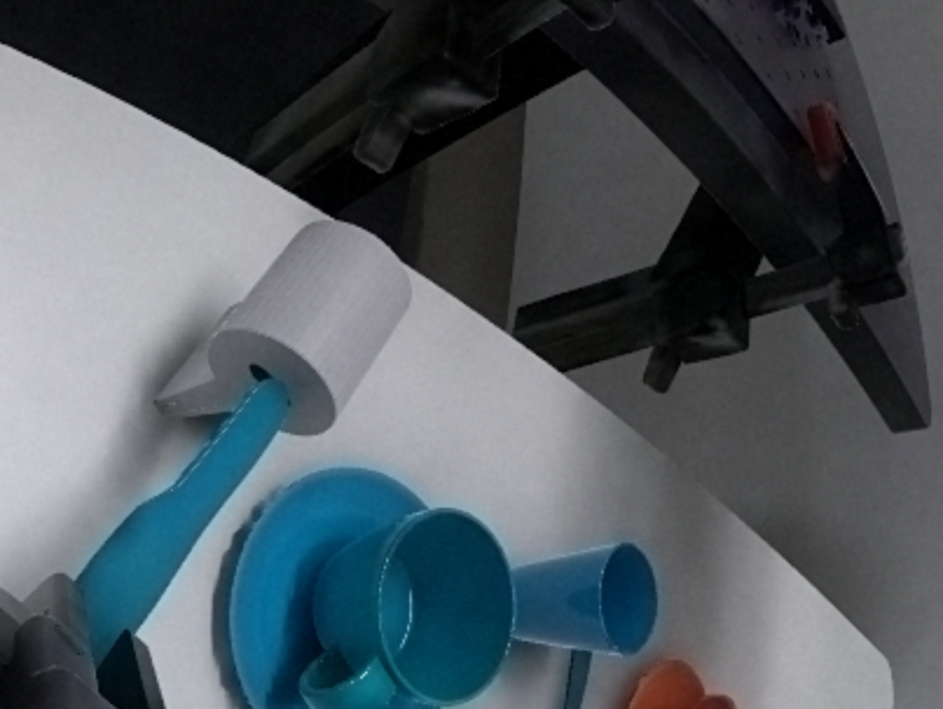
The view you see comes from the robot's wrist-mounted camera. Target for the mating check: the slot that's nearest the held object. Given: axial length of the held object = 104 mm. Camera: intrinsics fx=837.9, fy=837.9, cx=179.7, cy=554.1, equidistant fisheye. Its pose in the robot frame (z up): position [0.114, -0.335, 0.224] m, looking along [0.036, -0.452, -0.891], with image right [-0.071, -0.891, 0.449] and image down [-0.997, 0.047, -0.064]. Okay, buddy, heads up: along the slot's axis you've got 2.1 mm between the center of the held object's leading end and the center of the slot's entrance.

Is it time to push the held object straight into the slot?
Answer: No. Swing the held object's rear end 11 deg away from the camera, pivoting on its leading end. Shift the held object 2.5 mm left and 6.4 mm away from the camera. Then push it straight in.
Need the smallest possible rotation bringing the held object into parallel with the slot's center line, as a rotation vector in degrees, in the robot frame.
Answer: [-7, -8, 5]
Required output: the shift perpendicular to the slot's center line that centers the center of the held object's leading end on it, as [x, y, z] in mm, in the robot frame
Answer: [0.3, 0.3, -6.8]
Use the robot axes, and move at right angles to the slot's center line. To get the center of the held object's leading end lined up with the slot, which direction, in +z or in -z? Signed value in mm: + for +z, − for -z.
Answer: -6.8
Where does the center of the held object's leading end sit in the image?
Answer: (282, 385)
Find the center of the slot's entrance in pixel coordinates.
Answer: (270, 385)
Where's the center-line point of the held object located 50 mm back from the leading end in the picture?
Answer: (174, 525)
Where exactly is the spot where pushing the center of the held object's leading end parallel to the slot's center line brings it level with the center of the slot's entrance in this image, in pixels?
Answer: (286, 379)
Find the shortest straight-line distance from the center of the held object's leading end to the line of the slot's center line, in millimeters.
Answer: 6.9 mm
